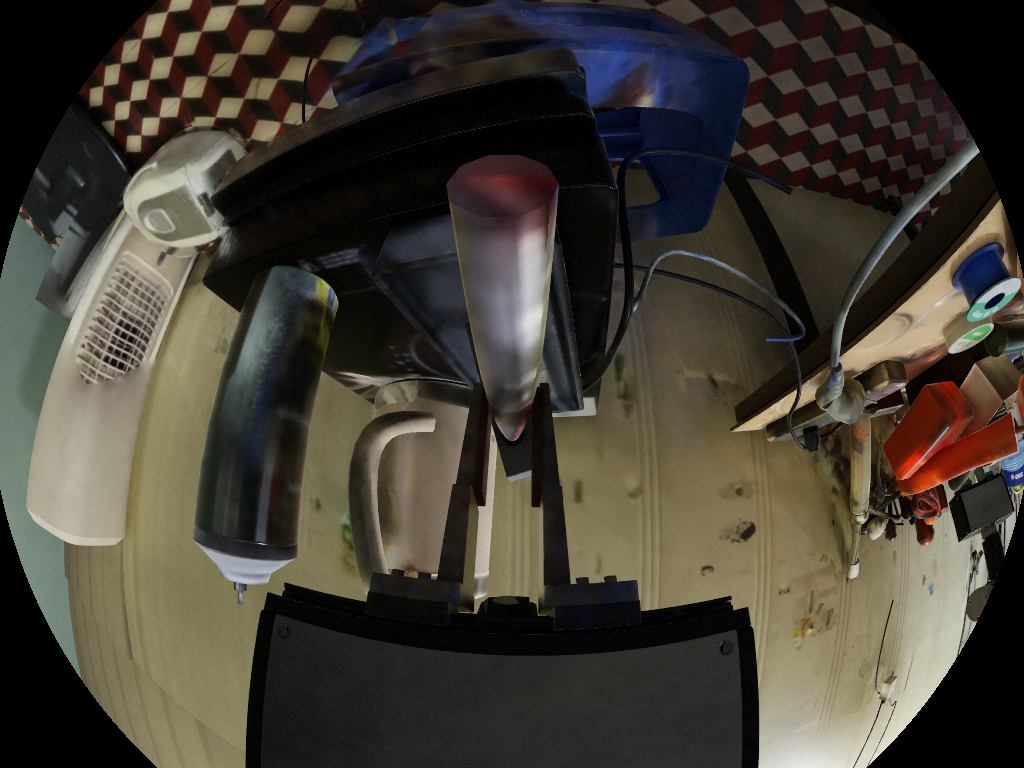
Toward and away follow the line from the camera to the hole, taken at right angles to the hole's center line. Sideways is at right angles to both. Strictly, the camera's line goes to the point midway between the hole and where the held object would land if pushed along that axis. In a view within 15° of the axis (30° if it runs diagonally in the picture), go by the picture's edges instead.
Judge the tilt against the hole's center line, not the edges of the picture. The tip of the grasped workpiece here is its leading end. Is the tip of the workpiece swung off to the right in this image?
No.

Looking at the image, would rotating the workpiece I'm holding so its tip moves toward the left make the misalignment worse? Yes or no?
Yes

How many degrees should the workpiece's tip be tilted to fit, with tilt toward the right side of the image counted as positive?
7°
